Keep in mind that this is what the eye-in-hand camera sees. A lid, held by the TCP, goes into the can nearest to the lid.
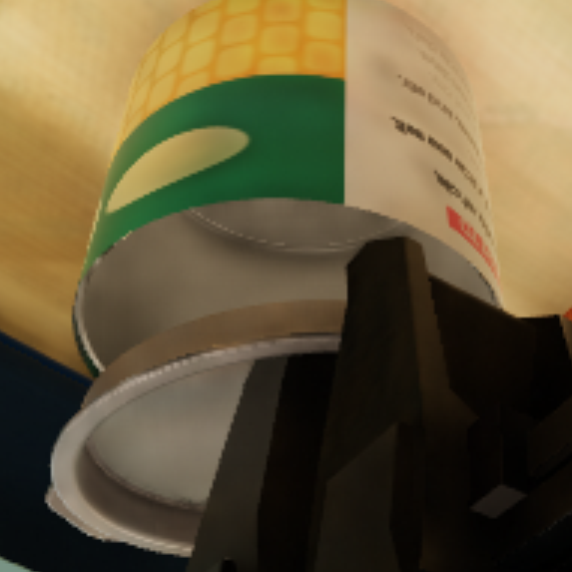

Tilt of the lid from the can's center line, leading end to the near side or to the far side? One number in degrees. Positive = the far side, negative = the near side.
-2.7
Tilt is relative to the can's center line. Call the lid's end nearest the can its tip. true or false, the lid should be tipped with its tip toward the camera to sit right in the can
false
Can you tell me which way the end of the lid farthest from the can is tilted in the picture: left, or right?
Right
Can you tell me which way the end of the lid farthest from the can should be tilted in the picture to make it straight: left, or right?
Left
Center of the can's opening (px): (289, 341)
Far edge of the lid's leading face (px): (275, 500)
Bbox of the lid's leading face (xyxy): [80, 298, 474, 502]
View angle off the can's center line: 52.7 degrees
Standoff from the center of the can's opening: 13 mm
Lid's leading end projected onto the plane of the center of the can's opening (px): (285, 345)
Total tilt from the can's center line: 11.8 degrees
